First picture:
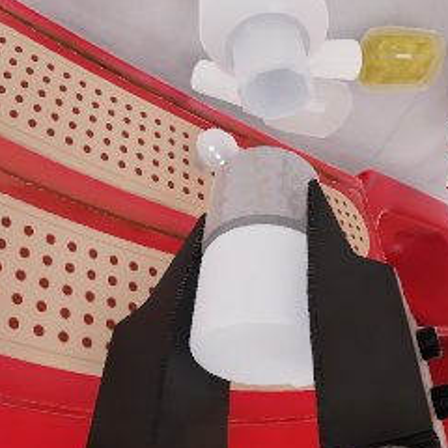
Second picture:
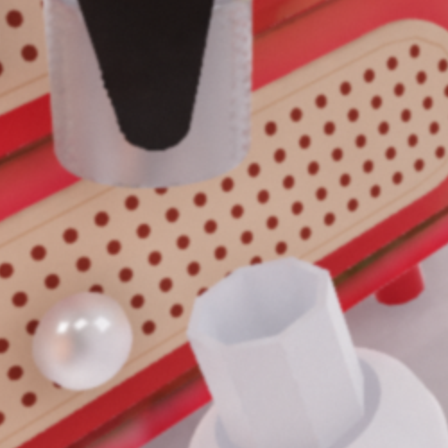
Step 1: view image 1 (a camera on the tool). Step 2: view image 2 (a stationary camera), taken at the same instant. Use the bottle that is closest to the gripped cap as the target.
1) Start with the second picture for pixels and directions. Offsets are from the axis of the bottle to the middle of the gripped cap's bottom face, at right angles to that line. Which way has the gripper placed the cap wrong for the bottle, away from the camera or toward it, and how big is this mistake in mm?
Away from the camera, 9.2 mm.
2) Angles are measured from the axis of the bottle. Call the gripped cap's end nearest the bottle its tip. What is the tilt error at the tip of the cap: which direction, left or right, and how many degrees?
Left, 18°
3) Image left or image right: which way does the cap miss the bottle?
Image left
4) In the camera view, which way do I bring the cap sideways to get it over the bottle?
To the right
